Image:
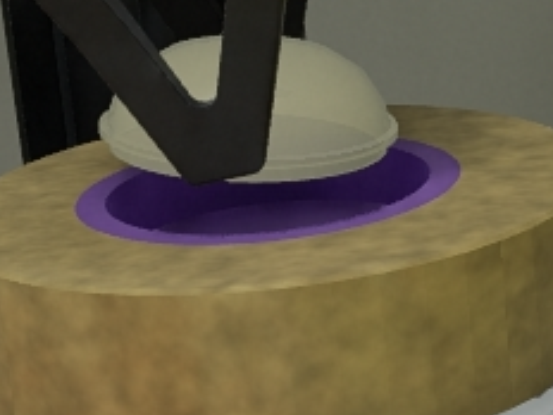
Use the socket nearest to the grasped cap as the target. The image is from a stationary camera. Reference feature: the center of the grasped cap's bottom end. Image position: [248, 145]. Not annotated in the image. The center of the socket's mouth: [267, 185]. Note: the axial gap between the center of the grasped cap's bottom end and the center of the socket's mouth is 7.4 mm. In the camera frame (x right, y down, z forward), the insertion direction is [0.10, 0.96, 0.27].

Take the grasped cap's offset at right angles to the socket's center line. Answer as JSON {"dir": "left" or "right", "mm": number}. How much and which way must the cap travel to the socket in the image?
{"dir": "right", "mm": 2.8}

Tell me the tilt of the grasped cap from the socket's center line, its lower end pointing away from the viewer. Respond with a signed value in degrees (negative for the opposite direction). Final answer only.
+0.3

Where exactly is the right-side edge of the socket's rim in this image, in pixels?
[429, 167]

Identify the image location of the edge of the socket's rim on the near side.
[272, 231]

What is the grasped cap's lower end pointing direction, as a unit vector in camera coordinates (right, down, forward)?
[-0.01, 0.96, 0.28]

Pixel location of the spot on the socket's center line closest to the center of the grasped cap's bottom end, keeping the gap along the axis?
[263, 148]

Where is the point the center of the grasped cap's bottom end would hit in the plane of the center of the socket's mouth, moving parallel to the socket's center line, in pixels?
[252, 181]

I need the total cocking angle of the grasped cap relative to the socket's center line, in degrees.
6.6°
